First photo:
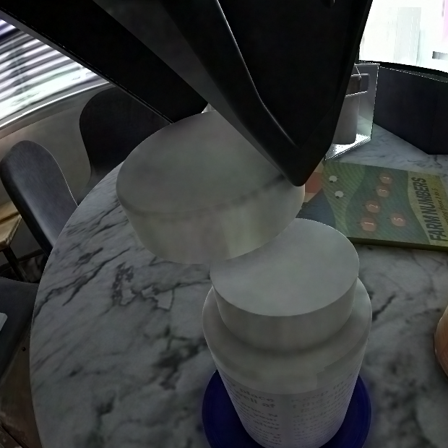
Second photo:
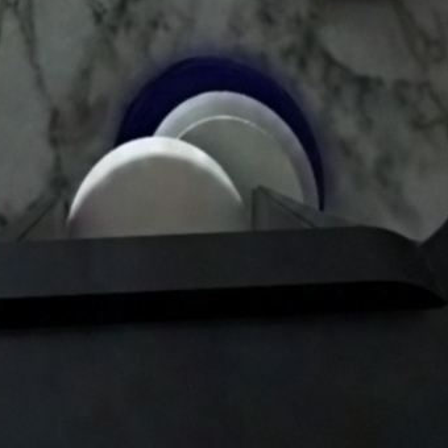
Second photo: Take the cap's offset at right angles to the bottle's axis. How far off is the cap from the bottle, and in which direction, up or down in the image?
6 mm down
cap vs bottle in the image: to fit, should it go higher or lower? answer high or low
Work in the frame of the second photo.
high
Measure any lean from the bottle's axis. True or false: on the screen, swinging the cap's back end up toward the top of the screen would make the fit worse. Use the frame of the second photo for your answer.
False
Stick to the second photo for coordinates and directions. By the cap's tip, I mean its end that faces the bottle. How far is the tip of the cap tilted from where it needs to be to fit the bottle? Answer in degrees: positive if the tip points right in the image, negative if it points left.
-7°
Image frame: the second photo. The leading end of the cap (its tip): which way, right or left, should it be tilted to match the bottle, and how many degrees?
Right, 7°
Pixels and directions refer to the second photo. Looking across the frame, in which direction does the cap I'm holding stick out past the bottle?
To the left.
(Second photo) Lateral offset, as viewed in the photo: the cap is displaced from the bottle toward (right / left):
Left
